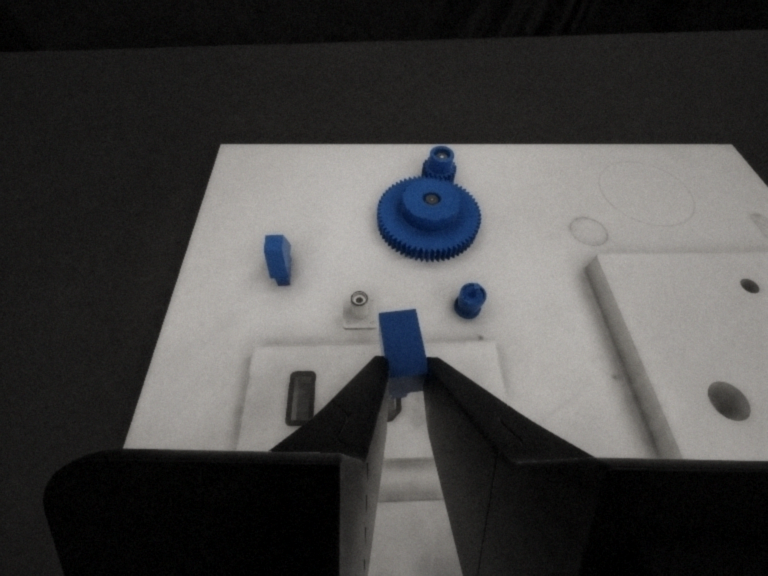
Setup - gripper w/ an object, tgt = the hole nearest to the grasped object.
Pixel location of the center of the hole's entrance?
(384, 394)

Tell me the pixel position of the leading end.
(398, 373)

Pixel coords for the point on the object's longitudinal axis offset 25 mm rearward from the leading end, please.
(402, 344)

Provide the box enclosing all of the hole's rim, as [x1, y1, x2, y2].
[373, 374, 396, 416]

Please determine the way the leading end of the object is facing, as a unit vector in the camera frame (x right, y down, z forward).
[-0.01, 0.54, 0.84]

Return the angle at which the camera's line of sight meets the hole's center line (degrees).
15°

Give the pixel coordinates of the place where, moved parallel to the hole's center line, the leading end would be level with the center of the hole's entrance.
(394, 397)

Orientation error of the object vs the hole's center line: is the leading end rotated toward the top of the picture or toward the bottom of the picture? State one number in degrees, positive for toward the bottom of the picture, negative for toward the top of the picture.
1

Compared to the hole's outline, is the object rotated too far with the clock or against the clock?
against

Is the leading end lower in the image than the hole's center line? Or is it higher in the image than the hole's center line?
lower

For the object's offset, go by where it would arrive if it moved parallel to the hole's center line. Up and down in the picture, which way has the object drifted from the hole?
Down

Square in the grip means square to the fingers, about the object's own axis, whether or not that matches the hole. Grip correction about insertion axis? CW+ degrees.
+8°

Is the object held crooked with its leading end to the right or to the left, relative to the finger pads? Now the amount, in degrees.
right, 1°
